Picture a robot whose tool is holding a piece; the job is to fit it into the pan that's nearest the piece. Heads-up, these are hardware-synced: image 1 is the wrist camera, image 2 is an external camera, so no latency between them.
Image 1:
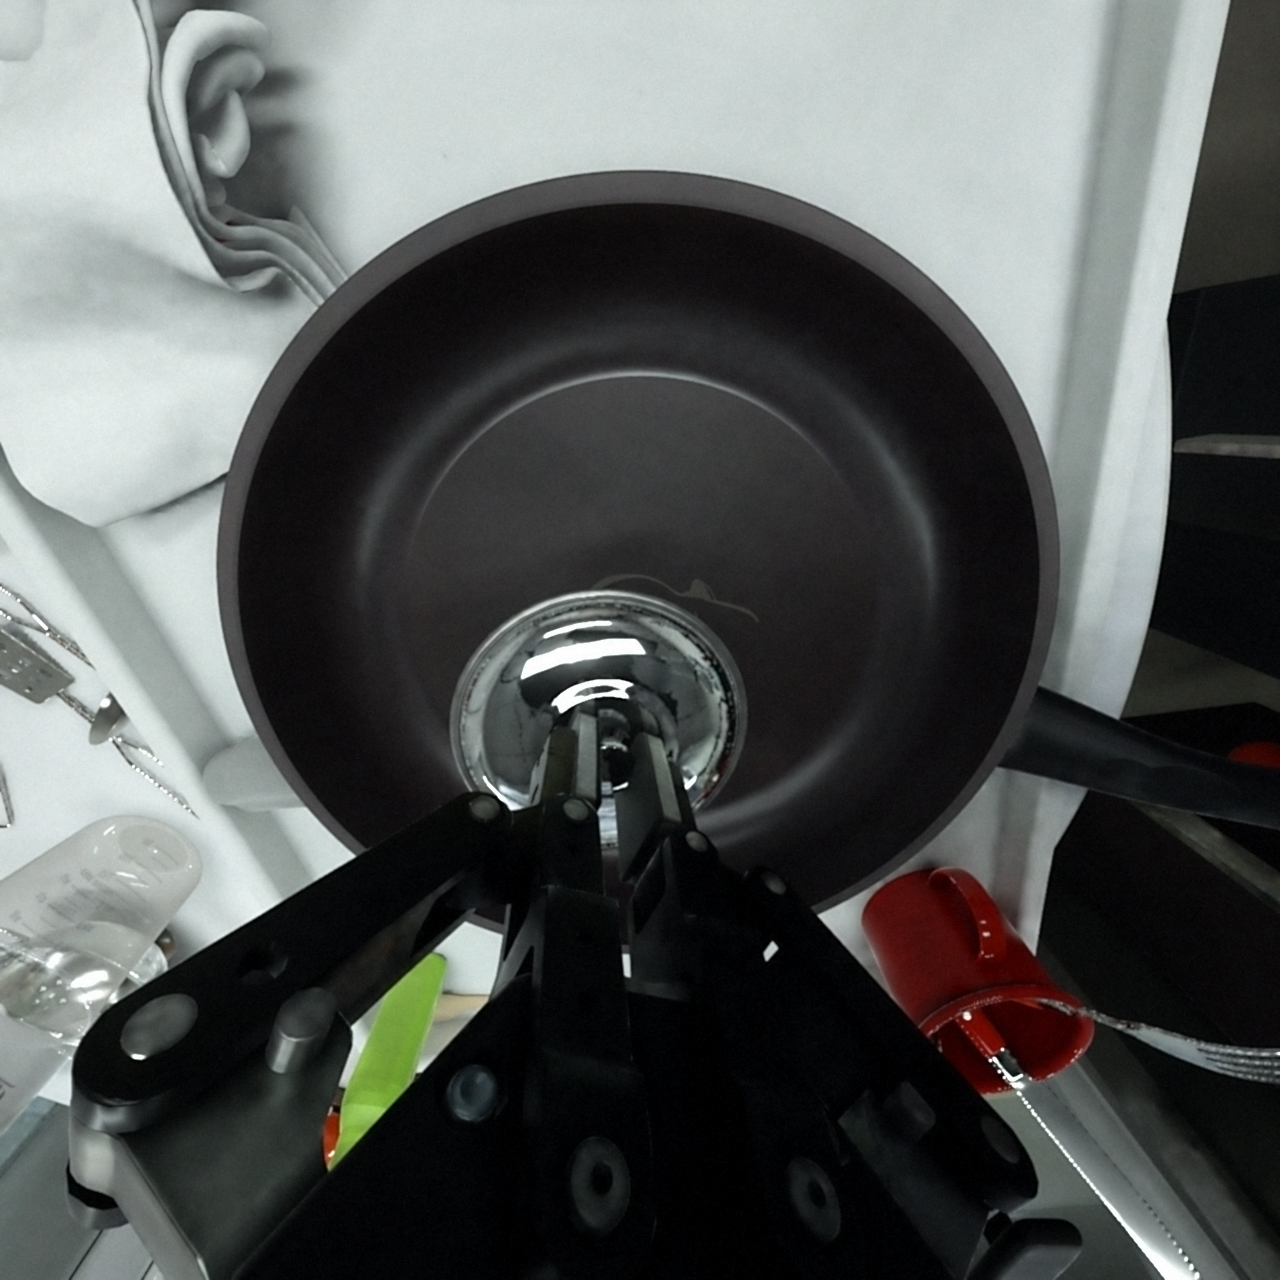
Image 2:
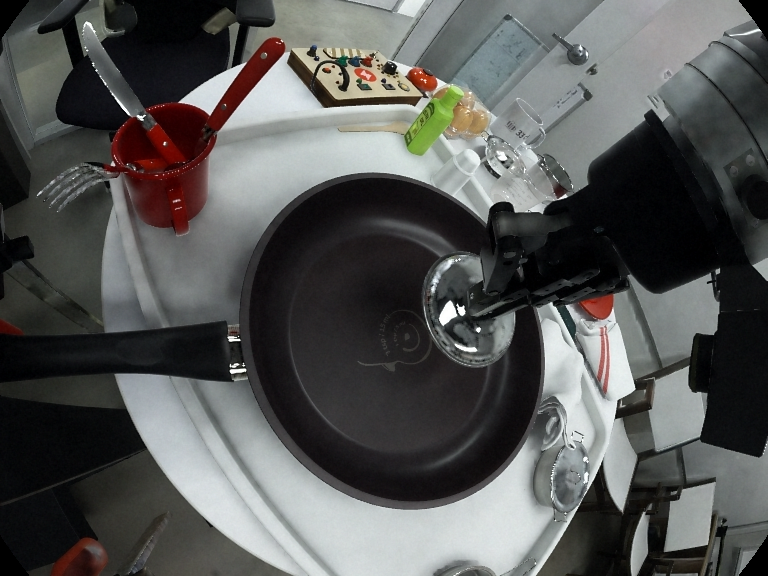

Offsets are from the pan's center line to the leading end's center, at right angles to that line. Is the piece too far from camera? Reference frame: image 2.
Yes
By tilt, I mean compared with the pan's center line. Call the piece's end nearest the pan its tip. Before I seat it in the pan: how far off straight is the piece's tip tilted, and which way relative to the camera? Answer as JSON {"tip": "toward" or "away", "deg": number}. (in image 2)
{"tip": "away", "deg": 6}
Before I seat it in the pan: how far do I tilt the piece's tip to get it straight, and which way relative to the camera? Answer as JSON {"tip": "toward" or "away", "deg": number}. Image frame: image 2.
{"tip": "toward", "deg": 6}
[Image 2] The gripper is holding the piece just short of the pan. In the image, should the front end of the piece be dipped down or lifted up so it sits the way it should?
down
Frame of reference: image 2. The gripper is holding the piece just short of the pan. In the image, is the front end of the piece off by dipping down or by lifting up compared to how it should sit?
up
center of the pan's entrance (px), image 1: (644, 686)
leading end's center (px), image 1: (603, 730)
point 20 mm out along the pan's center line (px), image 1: (645, 714)
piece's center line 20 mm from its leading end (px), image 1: (607, 765)
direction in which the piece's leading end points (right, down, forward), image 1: [-0.12, -0.33, 0.93]
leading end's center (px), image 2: (472, 308)
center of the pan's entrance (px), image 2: (433, 321)
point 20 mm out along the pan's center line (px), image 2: (447, 314)
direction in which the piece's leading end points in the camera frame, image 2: [-0.38, 0.27, 0.88]
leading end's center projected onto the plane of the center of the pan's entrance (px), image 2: (446, 320)
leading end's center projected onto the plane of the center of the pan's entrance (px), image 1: (608, 679)
